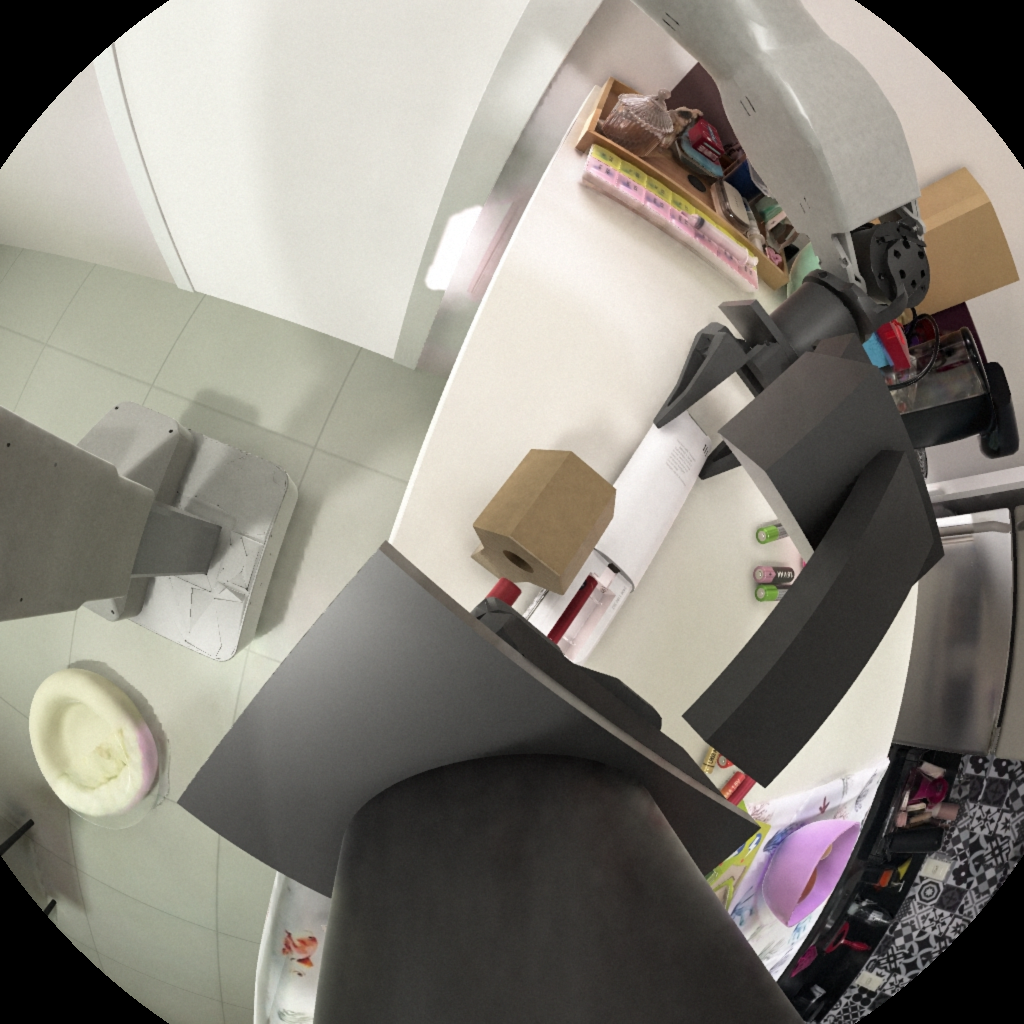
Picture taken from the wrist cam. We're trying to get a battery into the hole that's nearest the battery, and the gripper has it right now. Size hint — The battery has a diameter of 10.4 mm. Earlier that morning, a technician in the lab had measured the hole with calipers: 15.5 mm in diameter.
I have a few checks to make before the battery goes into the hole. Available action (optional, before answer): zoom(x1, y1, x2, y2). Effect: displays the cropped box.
zoom(480, 520, 580, 620)
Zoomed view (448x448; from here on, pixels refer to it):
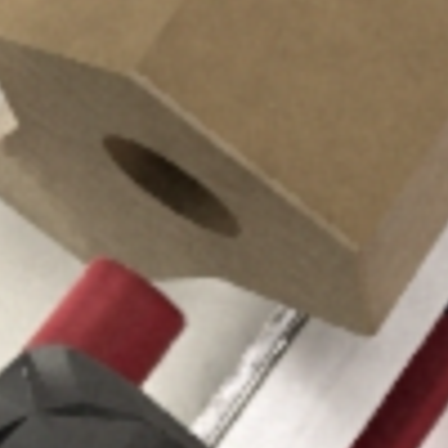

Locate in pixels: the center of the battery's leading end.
(145, 285)

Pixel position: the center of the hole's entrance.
(171, 187)

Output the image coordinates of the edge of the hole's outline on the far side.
(161, 203)

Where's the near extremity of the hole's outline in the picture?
(183, 169)

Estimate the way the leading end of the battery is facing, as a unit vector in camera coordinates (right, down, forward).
[0.60, -0.74, 0.30]

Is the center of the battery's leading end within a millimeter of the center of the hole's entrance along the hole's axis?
No

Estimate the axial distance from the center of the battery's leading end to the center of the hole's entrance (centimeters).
1.00

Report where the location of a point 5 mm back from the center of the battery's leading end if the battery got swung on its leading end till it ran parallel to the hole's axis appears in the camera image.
(112, 331)

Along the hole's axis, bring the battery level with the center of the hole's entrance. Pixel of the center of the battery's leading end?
(209, 195)

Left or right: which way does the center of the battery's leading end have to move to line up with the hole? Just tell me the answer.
Left

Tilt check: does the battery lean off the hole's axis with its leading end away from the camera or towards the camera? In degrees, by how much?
1° towards
